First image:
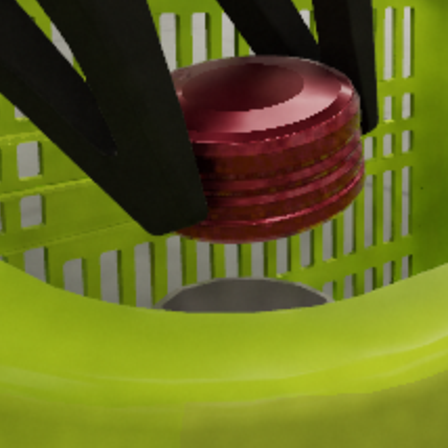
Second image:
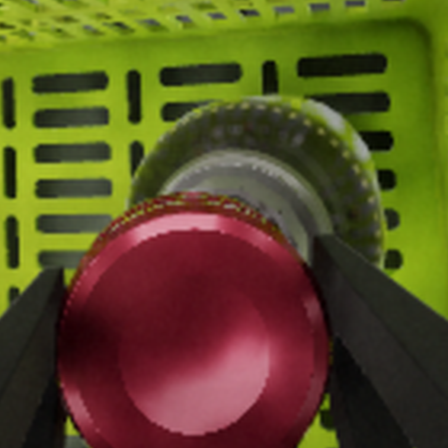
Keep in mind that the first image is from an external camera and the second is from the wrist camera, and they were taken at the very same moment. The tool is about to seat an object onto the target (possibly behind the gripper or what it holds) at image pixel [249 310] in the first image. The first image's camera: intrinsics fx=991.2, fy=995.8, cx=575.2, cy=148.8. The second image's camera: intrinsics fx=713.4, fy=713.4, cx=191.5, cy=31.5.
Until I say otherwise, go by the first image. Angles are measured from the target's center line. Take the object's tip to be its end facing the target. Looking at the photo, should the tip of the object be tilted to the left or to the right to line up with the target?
To the left.
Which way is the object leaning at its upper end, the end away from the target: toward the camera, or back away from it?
Toward the camera
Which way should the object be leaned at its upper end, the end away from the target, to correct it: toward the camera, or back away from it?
Back away from it
